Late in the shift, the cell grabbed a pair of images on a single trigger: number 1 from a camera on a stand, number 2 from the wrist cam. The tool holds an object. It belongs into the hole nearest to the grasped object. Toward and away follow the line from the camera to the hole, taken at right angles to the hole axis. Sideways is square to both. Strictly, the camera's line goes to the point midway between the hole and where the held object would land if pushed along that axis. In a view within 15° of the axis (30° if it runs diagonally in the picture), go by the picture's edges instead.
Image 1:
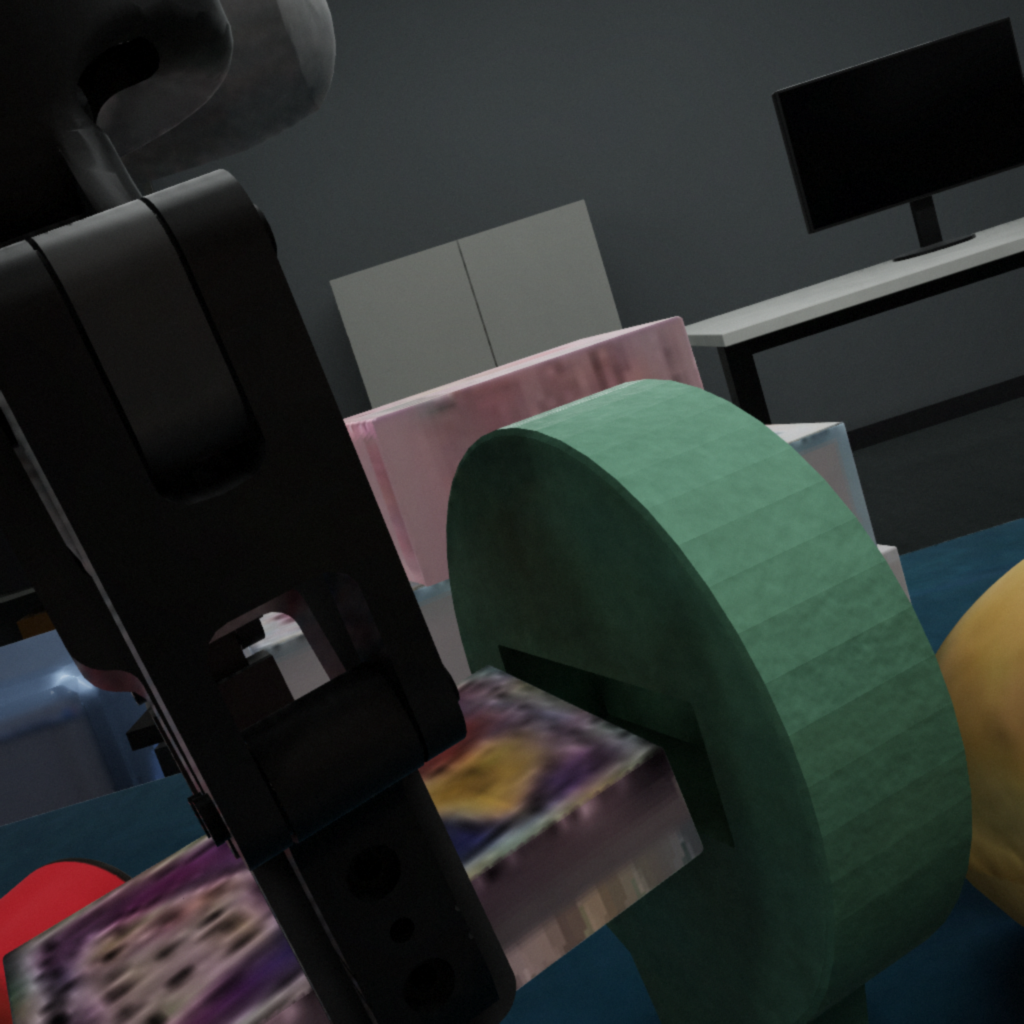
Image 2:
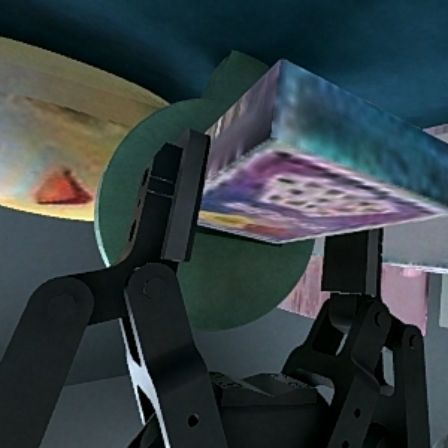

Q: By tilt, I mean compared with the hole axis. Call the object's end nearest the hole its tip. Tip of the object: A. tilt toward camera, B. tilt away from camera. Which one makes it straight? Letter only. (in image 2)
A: B
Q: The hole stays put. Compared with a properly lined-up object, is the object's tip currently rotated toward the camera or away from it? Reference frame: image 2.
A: The tip is rotated 3° toward the camera.
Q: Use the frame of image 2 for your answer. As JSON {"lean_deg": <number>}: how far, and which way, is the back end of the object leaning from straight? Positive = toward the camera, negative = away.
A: {"lean_deg": -3}
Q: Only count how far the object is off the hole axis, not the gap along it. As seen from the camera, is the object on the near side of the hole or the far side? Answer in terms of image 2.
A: near
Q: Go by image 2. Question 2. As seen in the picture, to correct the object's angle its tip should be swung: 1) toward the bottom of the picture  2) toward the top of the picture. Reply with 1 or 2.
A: 2
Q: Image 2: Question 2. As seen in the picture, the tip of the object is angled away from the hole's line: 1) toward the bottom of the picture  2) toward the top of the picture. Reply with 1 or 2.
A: 1
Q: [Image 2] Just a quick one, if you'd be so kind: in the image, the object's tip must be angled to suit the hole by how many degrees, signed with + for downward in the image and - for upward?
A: -6°
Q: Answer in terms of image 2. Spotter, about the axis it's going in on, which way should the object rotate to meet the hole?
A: Counterclockwise
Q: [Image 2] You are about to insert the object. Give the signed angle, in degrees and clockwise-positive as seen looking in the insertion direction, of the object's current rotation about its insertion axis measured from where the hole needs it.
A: +3°
